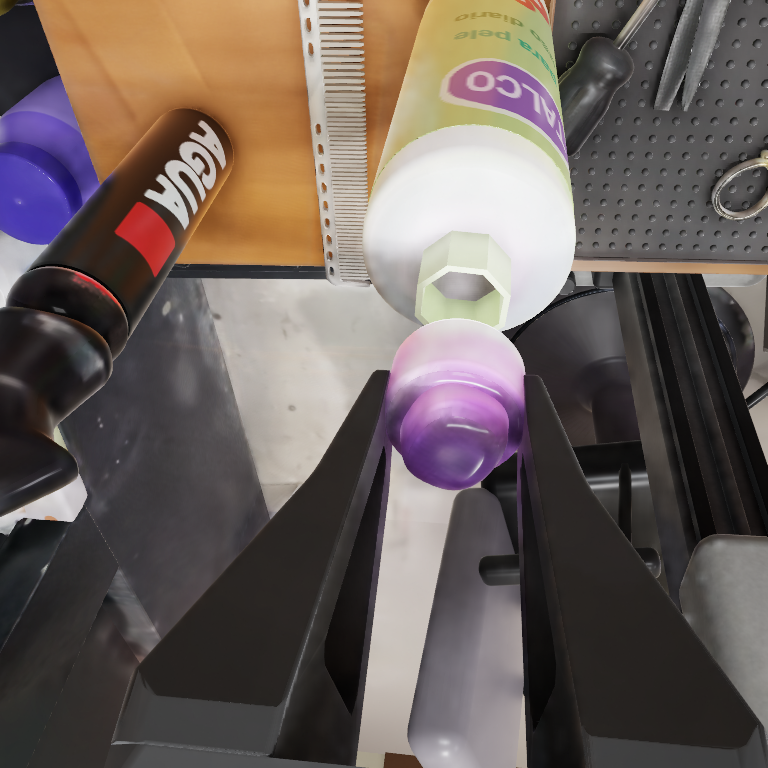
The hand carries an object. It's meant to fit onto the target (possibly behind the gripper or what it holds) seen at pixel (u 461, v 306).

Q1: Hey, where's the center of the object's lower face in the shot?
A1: (458, 373)
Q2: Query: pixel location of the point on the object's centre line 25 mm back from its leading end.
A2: (450, 452)
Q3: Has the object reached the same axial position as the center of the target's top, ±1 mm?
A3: No
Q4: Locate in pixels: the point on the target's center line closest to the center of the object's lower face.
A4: (456, 363)
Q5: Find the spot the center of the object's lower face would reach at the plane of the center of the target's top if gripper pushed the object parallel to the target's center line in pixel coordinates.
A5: (462, 315)
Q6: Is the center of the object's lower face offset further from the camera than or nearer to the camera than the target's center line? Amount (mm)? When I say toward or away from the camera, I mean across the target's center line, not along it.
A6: Further, 3 mm
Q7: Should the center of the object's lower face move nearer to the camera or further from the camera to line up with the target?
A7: Nearer
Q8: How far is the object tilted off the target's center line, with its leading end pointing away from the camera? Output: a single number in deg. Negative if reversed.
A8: 7
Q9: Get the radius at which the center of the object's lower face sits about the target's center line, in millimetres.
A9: 3 mm
